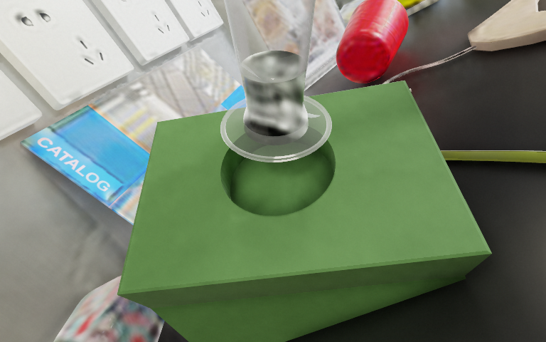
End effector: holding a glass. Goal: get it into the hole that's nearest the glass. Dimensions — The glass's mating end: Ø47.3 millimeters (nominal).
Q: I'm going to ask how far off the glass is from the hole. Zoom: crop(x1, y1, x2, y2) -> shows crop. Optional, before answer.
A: crop(140, 0, 460, 320)
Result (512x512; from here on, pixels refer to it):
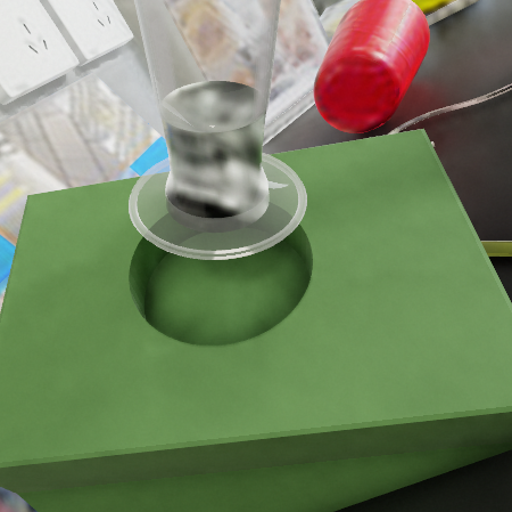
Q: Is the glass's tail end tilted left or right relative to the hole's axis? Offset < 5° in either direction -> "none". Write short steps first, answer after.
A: Leading end at (217, 199)
30 mm back along its center line: (212, 90)
If it were straight, that would be at (196, 103)
The difference has a component of 19.1 px right
At about 4.54 px/mm, that's 19.1 / 4.54 = 4.2 mm
Its tail end leans asin(4.2 / 30) = 8° that way, so its leading end points left
So: Right
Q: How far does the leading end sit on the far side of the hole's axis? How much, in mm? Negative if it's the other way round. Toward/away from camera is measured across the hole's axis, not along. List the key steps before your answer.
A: Leading end at (217, 199), hole at (218, 261)
Gap along the axis ≈ 9.8 mm
Pushed straight in, it lands at (222, 223)
Its miss has a component of 36.7 px to the far side
Scale that way ≈ 2.79 px/mm
Offset = 36.7 / 2.79 = 13.2 mm
So: 13.2
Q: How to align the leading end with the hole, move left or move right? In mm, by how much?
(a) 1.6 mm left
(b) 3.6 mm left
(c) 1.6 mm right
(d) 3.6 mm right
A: b
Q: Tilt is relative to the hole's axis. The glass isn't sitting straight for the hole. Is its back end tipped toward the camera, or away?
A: Away
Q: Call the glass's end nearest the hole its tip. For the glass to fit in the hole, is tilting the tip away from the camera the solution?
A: Yes
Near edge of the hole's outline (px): (236, 343)
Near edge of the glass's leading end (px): (234, 260)
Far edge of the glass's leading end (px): (203, 152)
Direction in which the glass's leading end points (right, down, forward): [0.04, 0.69, 0.72]
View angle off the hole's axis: 37°
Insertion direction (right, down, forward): [0.16, 0.57, 0.81]
